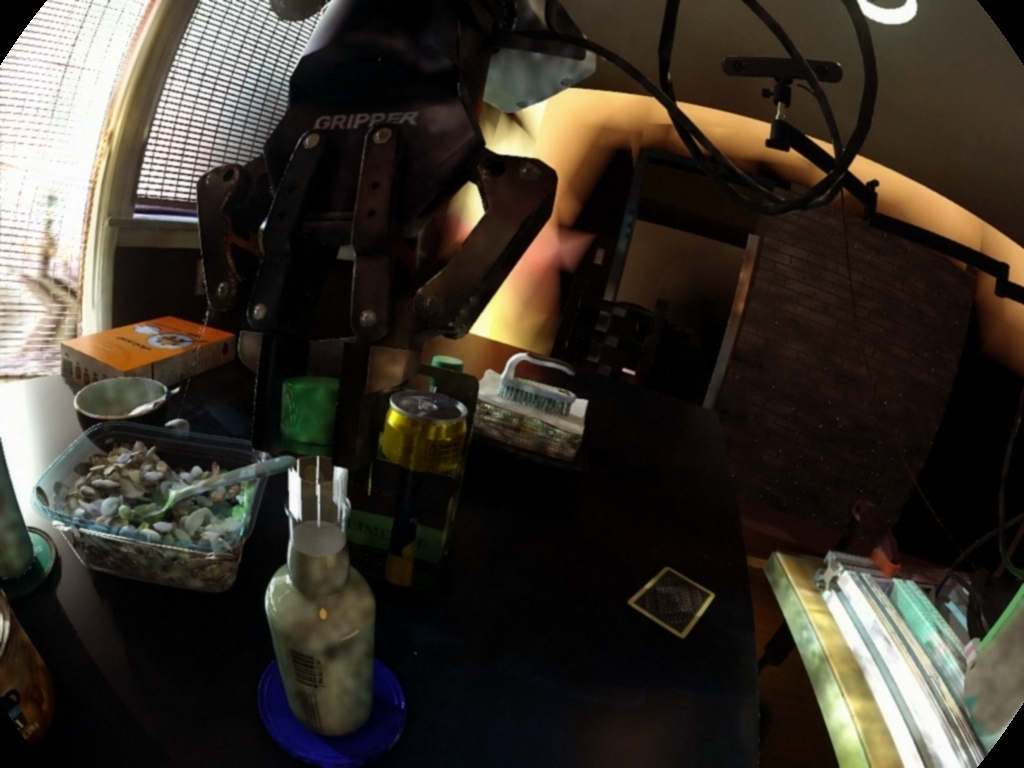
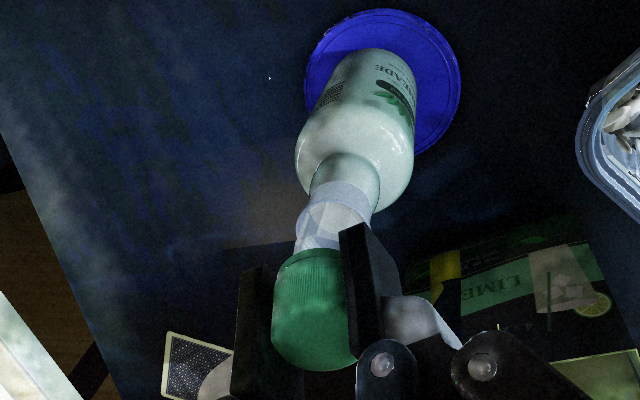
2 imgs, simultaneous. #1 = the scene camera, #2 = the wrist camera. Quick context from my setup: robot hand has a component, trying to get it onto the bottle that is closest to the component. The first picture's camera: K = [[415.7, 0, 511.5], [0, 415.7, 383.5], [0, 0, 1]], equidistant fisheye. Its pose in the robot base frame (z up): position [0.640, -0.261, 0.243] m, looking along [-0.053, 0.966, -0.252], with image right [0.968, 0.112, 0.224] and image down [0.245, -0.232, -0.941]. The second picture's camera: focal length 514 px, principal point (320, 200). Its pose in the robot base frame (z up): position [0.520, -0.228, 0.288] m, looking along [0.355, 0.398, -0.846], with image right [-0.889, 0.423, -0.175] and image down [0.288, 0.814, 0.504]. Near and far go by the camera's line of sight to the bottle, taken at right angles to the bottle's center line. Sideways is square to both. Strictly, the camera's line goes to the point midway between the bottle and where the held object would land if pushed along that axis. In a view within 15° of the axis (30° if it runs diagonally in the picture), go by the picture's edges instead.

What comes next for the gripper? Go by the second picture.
Swing the component's rear end 10 deg left and 2 deg towards the camera, pivoting on its leading end. Then push it straight on.

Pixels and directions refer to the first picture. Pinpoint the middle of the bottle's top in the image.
(318, 469)

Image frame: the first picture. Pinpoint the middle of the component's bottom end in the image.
(318, 444)

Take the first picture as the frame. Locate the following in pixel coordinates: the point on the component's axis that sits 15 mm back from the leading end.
(319, 400)

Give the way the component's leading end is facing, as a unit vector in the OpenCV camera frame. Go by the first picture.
[-0.12, 0.99, 0.11]

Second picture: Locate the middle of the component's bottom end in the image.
(321, 281)

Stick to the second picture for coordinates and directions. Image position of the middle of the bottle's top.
(324, 261)

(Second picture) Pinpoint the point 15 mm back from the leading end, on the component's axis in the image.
(321, 322)

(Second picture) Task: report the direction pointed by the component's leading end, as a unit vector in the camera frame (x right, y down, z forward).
[0.01, -0.58, 0.82]

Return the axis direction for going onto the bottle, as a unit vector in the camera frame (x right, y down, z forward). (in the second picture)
[0.17, -0.50, 0.85]

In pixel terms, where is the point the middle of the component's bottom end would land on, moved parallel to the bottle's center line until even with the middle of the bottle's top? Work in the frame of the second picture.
(327, 261)

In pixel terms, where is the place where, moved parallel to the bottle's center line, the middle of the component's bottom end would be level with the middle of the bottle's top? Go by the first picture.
(317, 468)
